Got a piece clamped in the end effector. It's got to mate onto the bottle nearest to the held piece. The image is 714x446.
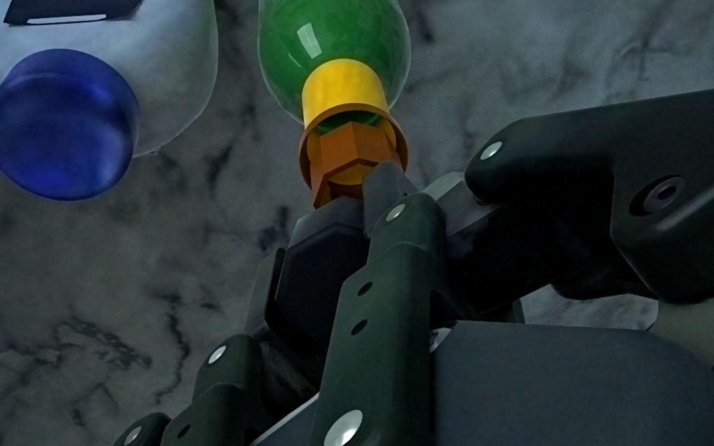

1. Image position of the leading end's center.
(351, 254)
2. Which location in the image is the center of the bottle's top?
(361, 200)
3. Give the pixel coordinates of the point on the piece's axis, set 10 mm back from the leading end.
(348, 272)
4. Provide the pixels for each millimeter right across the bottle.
4.4
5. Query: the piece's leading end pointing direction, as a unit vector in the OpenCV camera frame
[0.04, -0.30, 0.95]
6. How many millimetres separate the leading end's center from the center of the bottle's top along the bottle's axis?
18.3 mm
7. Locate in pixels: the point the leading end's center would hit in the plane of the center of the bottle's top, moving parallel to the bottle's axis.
(344, 208)
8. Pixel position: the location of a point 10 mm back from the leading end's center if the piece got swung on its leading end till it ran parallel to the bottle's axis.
(355, 284)
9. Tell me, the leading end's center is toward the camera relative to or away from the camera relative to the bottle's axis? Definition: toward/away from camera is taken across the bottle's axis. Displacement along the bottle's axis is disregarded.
Away
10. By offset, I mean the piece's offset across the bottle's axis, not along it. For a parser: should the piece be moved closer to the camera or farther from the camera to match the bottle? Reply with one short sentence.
It should be moved closer to the camera.
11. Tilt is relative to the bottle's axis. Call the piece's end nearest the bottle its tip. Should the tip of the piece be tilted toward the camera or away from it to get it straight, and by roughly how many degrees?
Toward the camera, 17°
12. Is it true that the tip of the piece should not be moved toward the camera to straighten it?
No
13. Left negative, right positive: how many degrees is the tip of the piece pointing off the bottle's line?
5°
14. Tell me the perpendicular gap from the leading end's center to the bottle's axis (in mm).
4.4
